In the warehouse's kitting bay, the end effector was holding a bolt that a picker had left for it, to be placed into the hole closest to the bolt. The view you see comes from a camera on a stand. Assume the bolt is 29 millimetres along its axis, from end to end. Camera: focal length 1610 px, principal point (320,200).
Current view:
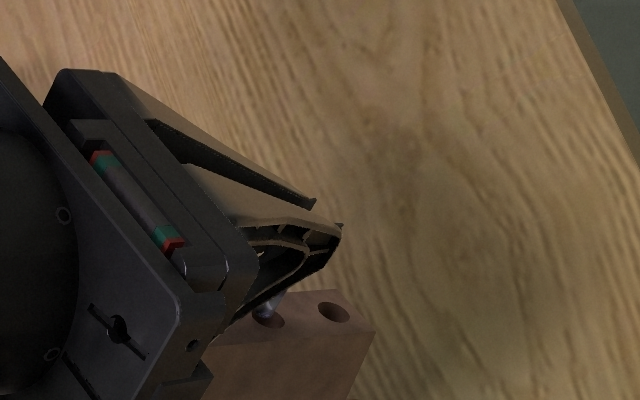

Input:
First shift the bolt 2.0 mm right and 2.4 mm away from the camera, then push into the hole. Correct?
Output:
Not yet. Swing the bolt's back end 7 deg left and 6 deg away from the camera, pivoting on its leading end. Then make that move, and slide it straight in.
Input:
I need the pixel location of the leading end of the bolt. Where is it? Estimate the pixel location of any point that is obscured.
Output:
(262,312)
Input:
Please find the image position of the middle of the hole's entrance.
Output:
(267,317)
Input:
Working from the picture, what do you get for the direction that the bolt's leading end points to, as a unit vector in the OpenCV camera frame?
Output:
[-0.44, 0.73, 0.52]
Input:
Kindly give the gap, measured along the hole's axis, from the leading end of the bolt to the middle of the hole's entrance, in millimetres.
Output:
2.3 mm
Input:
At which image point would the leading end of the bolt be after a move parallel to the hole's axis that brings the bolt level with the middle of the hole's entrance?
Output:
(259,319)
